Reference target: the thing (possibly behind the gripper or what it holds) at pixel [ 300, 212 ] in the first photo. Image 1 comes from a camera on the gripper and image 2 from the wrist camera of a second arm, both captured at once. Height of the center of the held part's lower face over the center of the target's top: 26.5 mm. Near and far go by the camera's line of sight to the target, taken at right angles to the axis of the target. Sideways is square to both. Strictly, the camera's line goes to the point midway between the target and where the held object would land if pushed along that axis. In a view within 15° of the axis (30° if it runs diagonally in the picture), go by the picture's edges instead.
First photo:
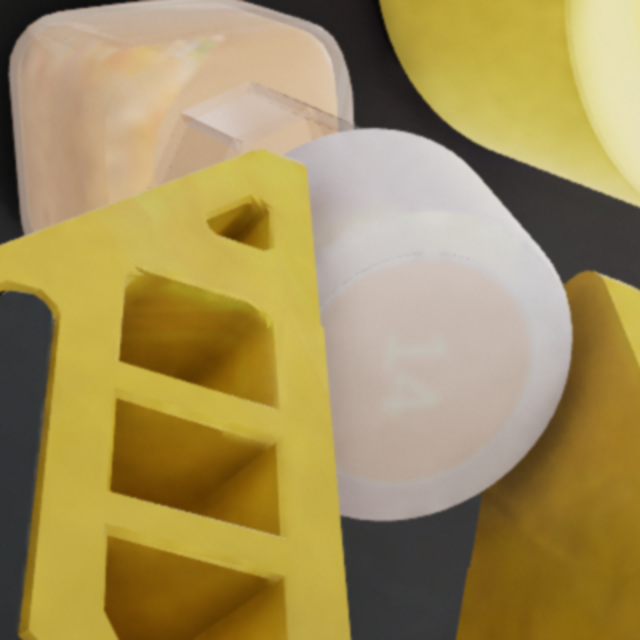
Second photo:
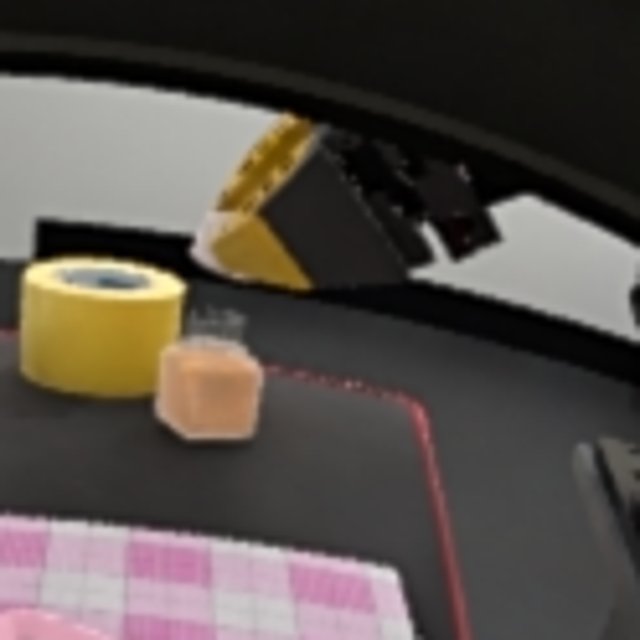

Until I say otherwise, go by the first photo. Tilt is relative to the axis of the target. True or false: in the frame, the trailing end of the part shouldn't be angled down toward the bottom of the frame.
True
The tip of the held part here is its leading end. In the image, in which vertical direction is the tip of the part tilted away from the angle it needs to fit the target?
Up
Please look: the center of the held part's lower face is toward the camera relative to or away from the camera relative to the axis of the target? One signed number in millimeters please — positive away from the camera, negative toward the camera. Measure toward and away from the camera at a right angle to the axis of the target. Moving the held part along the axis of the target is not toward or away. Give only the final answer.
-7
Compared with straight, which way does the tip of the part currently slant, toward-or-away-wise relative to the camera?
Away from the camera
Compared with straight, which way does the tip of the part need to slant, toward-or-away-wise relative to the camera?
Toward the camera
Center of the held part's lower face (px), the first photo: (356, 274)
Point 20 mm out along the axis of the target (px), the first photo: (391, 261)
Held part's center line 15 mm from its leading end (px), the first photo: (402, 351)
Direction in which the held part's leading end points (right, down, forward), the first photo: [-0.30, -0.26, 0.92]
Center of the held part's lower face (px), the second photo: (227, 263)
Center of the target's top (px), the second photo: (217, 316)
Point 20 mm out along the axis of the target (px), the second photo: (222, 273)
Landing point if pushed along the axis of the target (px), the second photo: (221, 321)
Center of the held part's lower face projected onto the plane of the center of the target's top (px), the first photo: (237, 206)
